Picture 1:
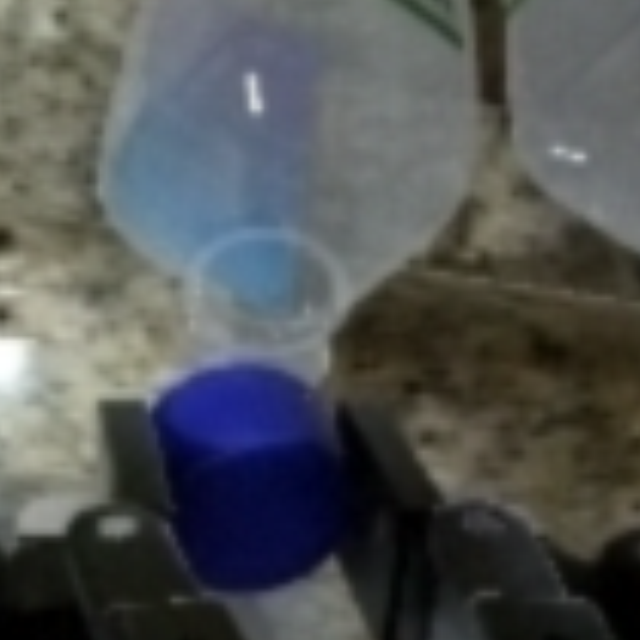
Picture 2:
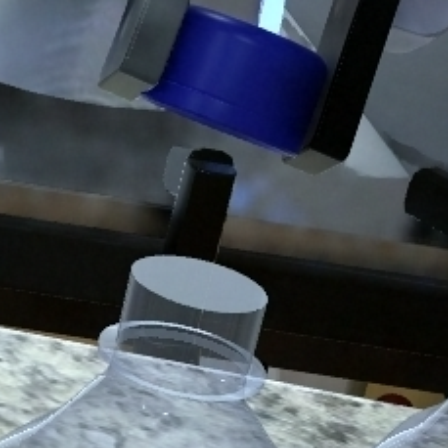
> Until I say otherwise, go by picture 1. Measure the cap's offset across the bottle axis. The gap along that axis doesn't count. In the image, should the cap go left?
No
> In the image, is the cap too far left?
Yes
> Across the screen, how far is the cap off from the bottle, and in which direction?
2.0 mm to the left
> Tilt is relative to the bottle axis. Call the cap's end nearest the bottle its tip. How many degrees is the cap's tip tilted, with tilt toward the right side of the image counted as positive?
-11°
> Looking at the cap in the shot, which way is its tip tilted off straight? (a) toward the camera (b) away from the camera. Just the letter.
b
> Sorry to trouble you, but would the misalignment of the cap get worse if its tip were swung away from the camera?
Yes
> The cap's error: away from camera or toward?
Toward the camera.
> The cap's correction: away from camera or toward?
Away from the camera.
